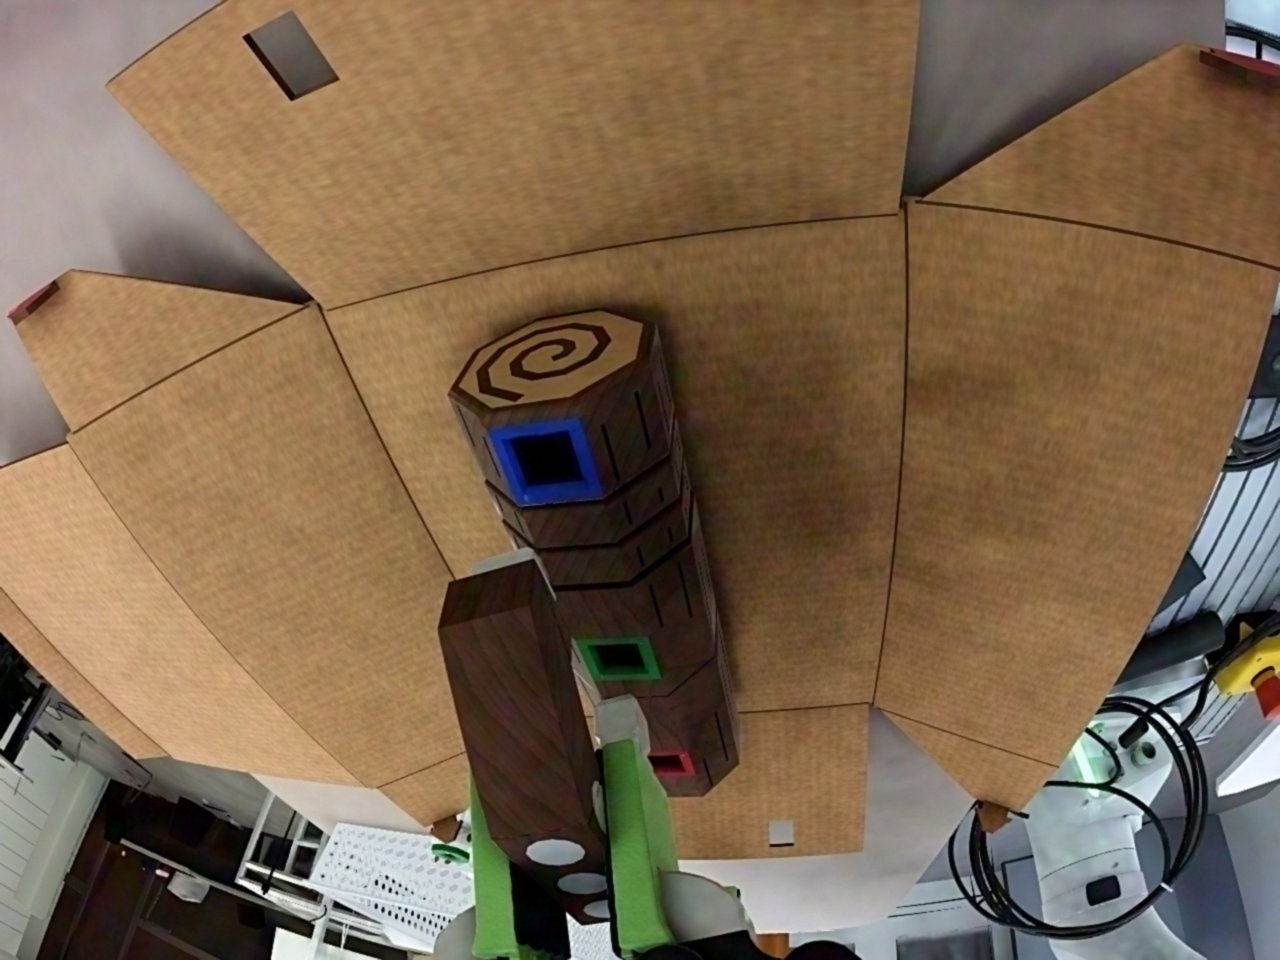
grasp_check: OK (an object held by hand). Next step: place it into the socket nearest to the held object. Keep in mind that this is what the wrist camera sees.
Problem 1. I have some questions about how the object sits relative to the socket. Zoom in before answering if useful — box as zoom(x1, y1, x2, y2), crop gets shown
zoom(550, 630, 720, 800)
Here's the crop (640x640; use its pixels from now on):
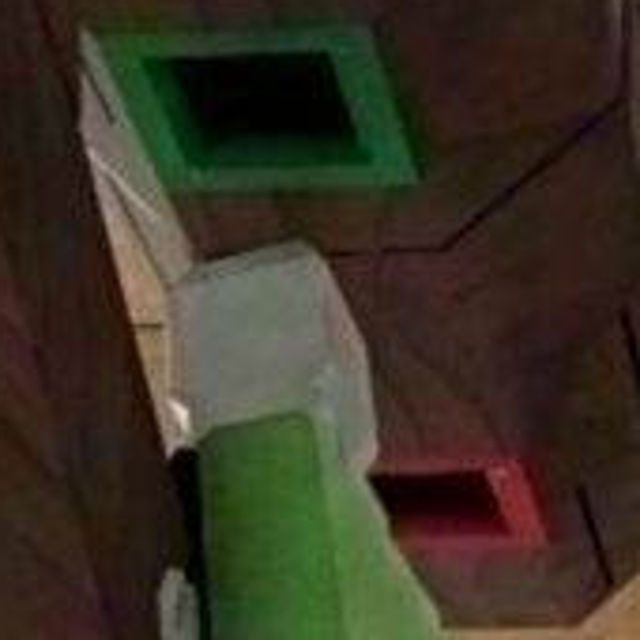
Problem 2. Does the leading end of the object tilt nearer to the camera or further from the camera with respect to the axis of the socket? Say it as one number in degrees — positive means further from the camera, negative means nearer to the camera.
11.2
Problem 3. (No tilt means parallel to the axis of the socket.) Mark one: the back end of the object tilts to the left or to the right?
right
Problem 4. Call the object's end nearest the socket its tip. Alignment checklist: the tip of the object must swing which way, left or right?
right
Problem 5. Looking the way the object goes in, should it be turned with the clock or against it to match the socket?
With it
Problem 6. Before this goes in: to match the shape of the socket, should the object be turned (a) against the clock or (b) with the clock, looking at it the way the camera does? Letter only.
b
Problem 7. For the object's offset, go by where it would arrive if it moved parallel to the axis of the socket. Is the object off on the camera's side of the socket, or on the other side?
the other side
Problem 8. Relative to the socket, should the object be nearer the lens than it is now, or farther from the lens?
Nearer
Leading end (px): (263, 286)
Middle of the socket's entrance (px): (259, 112)
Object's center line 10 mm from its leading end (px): (272, 390)
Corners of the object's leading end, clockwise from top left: (177, 261), (308, 228), (347, 310), (220, 340)
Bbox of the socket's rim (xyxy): [147, 55, 367, 164]
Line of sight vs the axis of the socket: 56.1°
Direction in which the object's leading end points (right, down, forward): [-0.08, -0.49, 0.87]
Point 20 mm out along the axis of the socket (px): (227, 337)
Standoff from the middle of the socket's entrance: 13.4 mm
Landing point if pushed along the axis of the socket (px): (283, 139)
